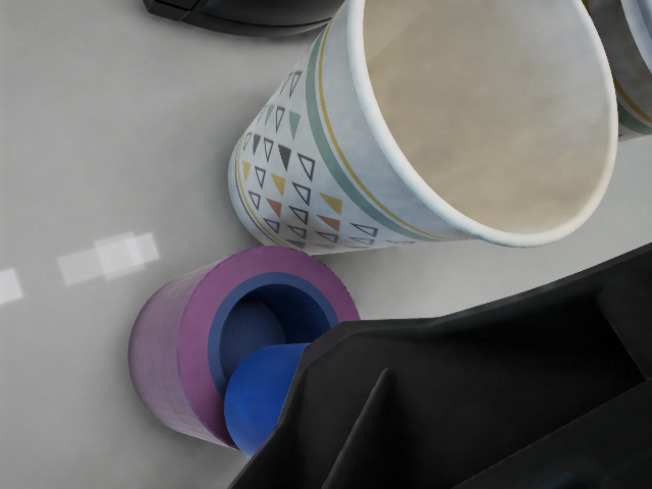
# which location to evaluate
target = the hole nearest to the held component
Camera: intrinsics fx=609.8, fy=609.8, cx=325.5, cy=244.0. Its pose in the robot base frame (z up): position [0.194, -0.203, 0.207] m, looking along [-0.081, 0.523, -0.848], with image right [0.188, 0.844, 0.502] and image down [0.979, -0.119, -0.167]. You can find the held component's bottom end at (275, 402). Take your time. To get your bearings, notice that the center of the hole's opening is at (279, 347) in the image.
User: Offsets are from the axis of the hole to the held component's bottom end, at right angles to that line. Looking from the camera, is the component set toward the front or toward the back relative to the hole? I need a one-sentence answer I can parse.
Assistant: It is set toward the front.
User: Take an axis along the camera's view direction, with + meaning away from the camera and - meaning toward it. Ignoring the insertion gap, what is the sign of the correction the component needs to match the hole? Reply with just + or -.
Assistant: +
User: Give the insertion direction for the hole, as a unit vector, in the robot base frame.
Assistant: [0.00, 0.00, -1.00]
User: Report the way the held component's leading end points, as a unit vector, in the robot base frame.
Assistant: [-0.02, -0.07, -1.00]
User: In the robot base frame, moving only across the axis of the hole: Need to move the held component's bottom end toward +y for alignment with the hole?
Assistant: yes
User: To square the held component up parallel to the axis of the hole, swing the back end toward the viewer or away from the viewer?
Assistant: toward
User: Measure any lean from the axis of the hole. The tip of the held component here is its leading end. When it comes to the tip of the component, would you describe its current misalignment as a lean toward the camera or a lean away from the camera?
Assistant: Toward
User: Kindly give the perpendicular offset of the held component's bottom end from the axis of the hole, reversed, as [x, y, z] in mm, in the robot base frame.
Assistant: [-13.2, 7.4, 0.0]
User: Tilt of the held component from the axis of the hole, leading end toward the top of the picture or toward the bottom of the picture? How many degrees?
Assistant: 0°
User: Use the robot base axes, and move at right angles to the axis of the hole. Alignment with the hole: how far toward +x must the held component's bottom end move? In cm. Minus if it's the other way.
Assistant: -1.32
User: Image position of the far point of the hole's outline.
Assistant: (334, 350)
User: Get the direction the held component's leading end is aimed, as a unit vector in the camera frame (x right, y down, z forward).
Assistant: [-0.56, 0.15, 0.81]
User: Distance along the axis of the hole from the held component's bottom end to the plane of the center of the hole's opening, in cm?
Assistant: 0.71 cm
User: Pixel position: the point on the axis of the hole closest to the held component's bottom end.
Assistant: (290, 347)
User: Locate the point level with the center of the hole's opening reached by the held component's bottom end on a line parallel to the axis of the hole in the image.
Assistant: (264, 401)
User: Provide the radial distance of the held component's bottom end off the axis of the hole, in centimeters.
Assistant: 1.51
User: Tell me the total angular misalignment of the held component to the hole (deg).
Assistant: 4
